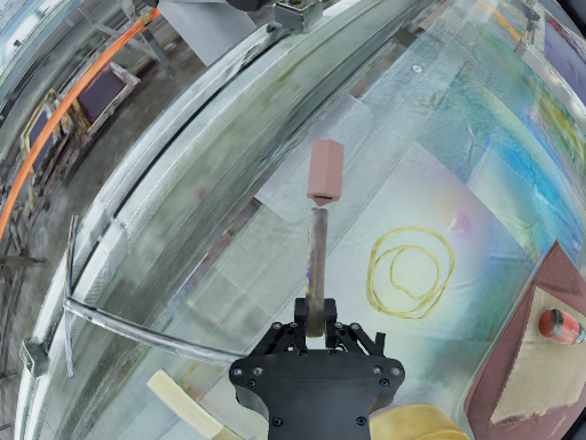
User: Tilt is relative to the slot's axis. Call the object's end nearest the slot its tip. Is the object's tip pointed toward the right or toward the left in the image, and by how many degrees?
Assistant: Toward the left, 4.1°

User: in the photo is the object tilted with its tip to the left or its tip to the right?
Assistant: left

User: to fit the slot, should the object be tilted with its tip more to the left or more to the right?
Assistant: right

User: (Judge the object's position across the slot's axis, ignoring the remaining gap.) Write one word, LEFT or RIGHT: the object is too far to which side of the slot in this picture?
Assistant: LEFT

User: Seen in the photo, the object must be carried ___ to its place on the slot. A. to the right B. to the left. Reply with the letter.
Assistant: A
